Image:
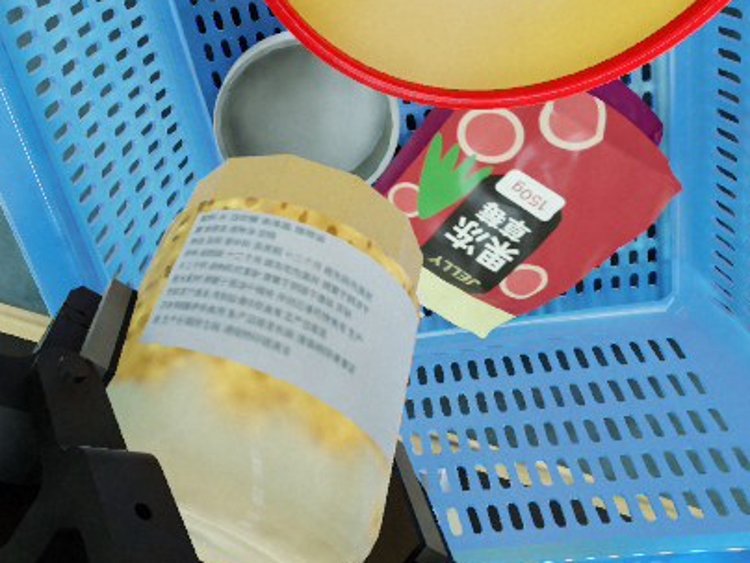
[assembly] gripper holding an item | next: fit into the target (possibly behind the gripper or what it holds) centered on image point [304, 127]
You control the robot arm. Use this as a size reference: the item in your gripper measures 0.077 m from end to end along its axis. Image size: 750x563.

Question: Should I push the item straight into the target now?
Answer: Not yet. Tilt the item's back end 14 degrees right and 23 degrees closer to the camera, pivoting on its leading end. Then push it straight in.
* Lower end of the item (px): [302, 236]
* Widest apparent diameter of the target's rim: 173 px
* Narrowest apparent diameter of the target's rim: 159 px
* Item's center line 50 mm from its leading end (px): [242, 411]
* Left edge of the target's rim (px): [219, 125]
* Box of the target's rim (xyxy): [219, 43, 393, 203]
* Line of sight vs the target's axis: 22 degrees
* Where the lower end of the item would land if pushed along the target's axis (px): [305, 127]
